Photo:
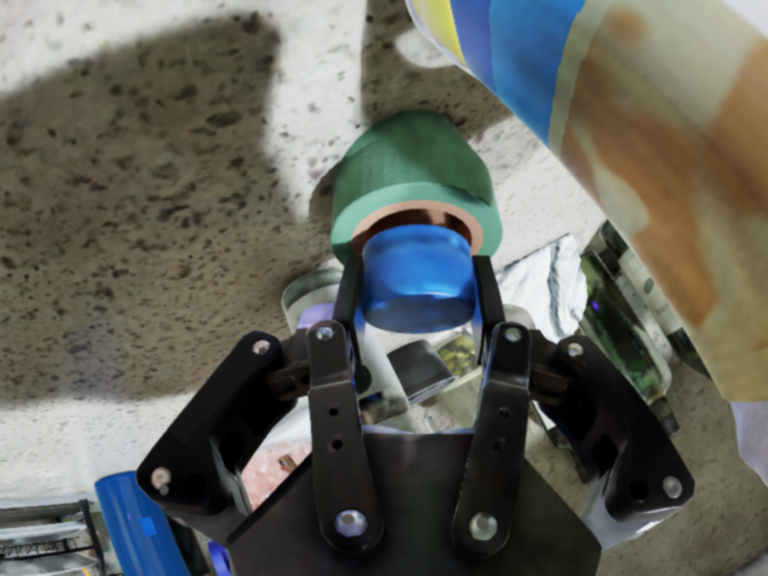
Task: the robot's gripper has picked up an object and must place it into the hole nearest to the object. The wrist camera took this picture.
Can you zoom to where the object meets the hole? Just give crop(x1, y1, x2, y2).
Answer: crop(340, 120, 550, 330)
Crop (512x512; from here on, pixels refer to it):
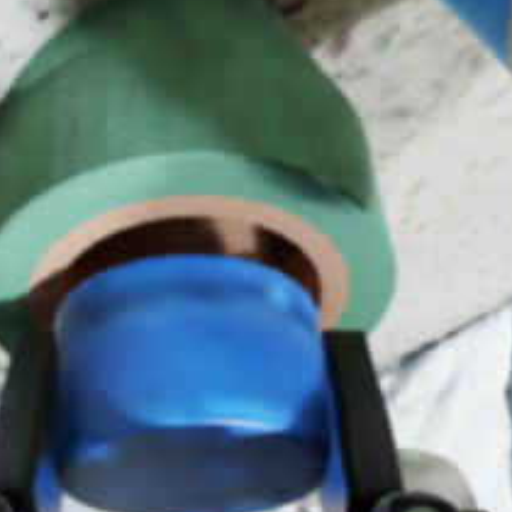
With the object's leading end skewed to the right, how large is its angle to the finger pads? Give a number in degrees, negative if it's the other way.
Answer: -2
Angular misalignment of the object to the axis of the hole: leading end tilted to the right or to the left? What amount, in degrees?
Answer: 1 degree right
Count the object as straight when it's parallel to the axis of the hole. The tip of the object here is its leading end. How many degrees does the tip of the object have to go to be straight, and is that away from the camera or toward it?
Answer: 6°, away from the camera
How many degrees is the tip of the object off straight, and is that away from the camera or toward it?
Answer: 6°, toward the camera
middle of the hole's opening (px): (188, 304)
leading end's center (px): (185, 322)
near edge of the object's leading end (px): (180, 249)
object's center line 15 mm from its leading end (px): (189, 409)
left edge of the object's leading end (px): (54, 329)
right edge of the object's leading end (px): (317, 316)
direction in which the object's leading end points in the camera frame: [0.00, -0.91, 0.41]
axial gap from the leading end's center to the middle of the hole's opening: 3.1 mm
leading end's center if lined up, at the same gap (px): (189, 320)
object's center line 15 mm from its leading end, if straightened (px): (191, 404)
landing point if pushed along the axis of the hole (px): (184, 306)
